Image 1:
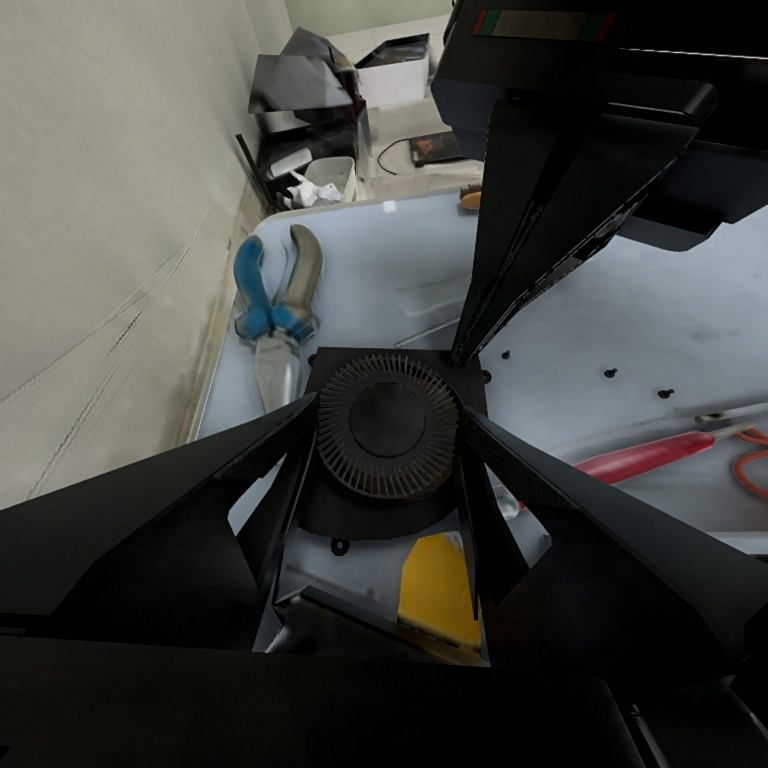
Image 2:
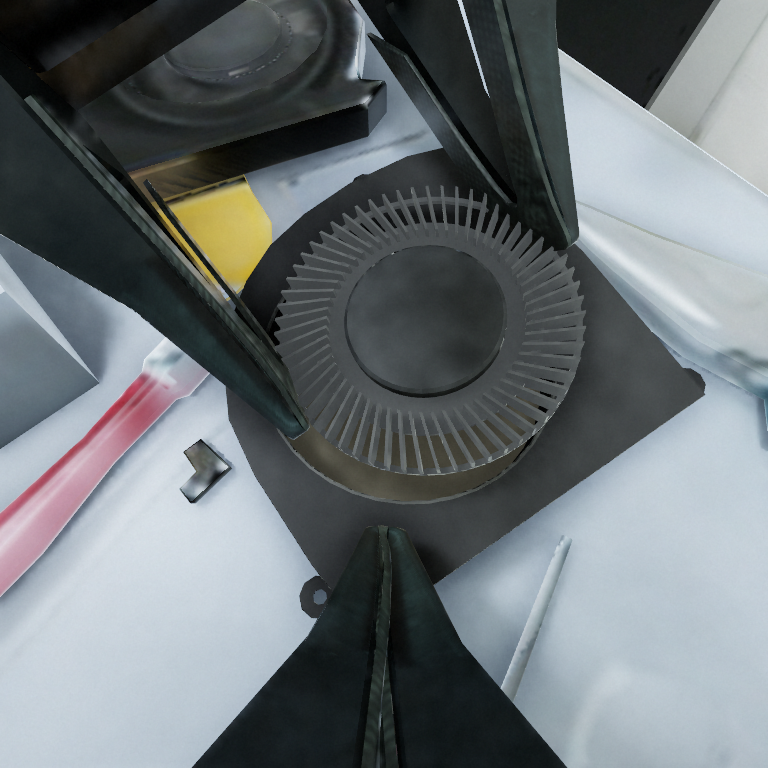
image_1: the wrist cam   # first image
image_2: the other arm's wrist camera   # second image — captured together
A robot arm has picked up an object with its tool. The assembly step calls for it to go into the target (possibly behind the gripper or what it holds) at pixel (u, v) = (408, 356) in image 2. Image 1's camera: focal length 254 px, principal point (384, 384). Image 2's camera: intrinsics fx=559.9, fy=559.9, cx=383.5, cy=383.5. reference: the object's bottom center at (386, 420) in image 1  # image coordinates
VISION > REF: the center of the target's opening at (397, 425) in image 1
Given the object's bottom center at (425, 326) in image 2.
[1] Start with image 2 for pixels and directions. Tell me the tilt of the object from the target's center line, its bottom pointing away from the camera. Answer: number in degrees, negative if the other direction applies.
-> 5
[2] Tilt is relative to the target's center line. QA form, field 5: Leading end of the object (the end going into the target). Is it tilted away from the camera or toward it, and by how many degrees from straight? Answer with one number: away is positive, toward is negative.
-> 5°
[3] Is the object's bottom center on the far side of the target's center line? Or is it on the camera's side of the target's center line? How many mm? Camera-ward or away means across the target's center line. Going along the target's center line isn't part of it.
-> 3.1 mm to the far side
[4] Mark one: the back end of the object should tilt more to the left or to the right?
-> right
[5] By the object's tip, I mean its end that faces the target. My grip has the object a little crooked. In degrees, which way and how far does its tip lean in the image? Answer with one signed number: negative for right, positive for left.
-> -8°
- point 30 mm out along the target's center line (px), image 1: (392, 401)
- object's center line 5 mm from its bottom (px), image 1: (387, 417)
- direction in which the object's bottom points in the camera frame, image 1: [-0.05, 0.38, 0.92]
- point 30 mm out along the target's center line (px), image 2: (415, 274)
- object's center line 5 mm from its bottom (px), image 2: (423, 315)
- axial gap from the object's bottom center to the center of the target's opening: 8.1 mm
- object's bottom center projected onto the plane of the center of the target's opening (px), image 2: (423, 344)
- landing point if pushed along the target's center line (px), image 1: (388, 425)
